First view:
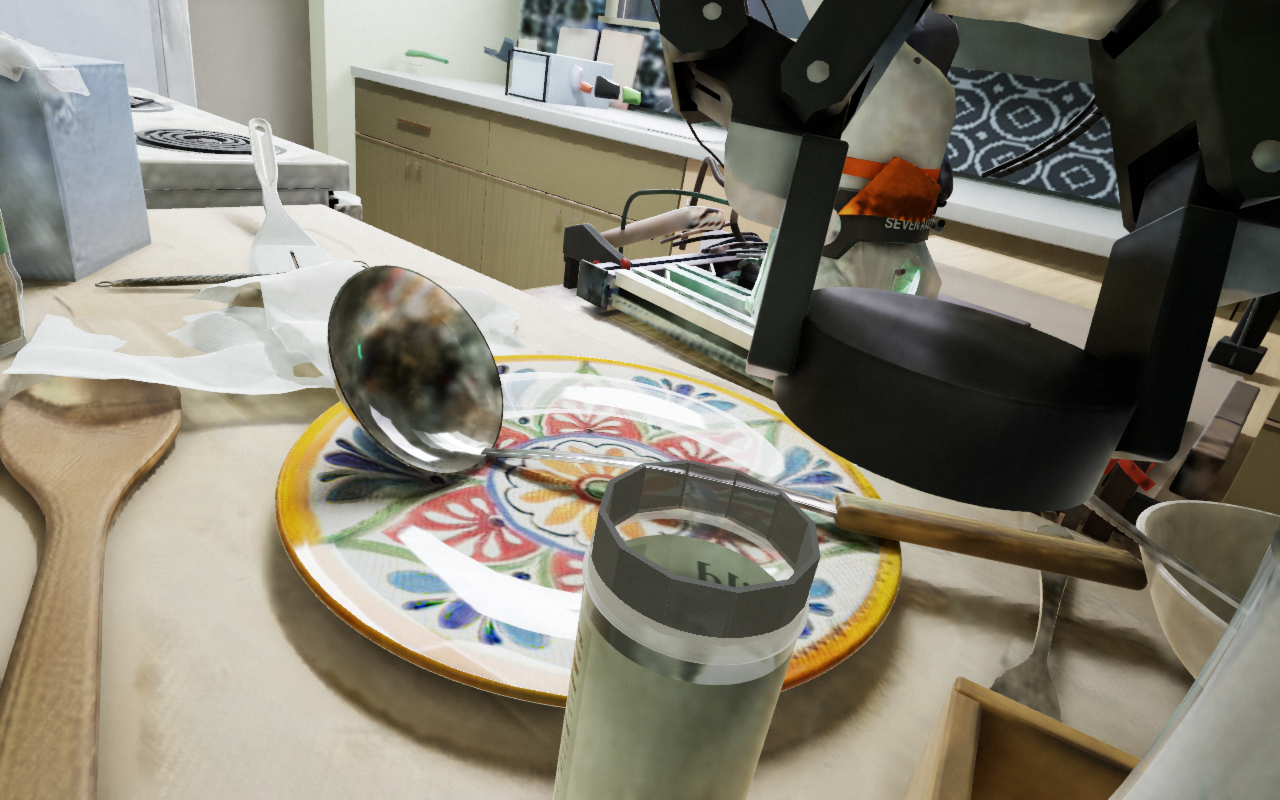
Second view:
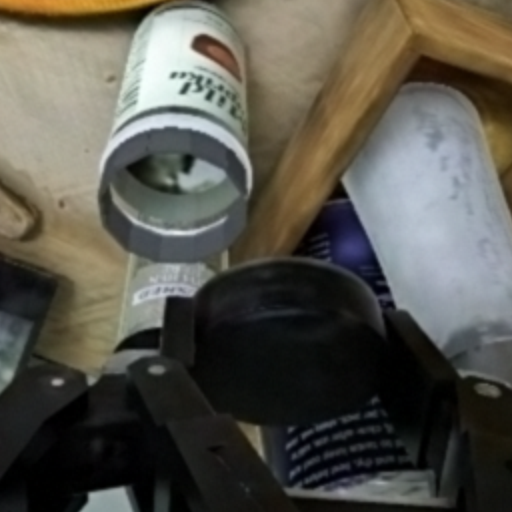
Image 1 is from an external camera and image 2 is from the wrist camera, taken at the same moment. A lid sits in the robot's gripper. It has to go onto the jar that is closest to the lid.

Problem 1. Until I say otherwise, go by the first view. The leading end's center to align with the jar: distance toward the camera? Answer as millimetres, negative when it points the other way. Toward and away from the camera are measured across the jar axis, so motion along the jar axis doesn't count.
-4.5
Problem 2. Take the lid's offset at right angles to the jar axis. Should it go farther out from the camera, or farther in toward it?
Farther out from the camera, 4.5 mm.
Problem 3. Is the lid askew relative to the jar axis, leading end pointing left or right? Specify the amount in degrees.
1 deg left
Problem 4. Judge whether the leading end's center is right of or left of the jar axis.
Right
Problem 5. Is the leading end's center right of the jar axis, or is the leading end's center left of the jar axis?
Right
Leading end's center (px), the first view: [924, 424]
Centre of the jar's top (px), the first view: [709, 517]
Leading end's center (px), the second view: [280, 324]
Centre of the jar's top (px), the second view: [172, 211]
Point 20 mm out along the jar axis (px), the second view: [168, 258]
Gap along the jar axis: 33.4 mm
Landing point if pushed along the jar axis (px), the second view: [272, 238]
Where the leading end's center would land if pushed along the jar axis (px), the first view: [867, 582]
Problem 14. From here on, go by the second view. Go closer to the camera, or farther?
Closer.
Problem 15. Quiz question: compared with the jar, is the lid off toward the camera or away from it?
Away from it
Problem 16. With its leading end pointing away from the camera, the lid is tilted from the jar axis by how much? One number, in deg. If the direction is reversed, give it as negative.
0
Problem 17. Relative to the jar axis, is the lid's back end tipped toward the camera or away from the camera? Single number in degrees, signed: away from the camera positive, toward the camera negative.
0
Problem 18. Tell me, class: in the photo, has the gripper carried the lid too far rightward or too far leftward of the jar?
It has carried it too far rightward.
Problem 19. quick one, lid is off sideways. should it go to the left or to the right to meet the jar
to the left
